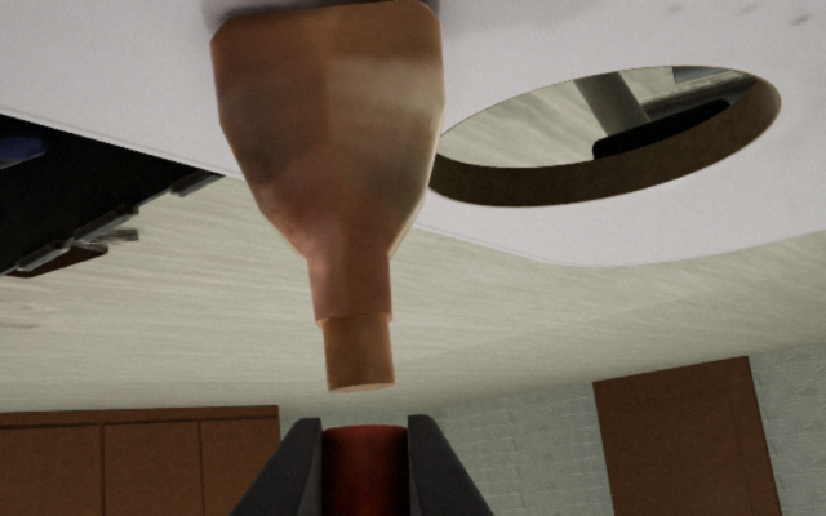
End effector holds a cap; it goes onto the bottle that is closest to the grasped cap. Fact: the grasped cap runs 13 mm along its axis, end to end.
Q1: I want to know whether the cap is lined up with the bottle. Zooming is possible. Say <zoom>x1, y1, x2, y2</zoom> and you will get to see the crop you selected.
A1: <zoom>250, 336, 430, 516</zoom>
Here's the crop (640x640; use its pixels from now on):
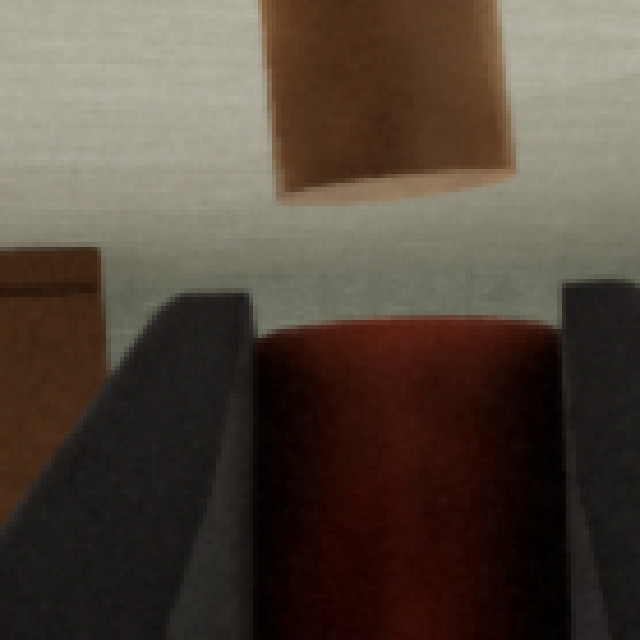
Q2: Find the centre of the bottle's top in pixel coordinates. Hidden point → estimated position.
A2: (397, 188)
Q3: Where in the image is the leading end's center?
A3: (409, 330)
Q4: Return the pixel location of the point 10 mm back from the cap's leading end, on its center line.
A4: (413, 604)
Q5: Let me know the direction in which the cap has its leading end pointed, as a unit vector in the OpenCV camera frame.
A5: [-0.03, -0.95, 0.30]
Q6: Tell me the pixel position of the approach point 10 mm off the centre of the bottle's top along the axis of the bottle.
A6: (423, 453)
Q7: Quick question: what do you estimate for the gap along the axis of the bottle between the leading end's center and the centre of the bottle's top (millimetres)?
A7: 5 mm
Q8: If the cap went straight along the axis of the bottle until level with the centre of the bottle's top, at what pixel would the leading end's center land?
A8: (395, 187)
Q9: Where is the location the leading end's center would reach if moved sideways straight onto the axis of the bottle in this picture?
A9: (411, 330)
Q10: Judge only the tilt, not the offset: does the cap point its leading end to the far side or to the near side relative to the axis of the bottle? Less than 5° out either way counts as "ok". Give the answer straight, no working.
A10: ok
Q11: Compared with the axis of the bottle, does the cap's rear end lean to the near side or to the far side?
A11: Near side
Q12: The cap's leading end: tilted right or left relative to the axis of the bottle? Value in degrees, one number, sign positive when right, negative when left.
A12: 5
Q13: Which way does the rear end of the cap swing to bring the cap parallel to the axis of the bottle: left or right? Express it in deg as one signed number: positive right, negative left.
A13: 5
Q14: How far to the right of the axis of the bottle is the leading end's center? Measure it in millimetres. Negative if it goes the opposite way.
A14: 0
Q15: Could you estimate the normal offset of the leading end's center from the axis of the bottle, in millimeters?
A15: 0 mm
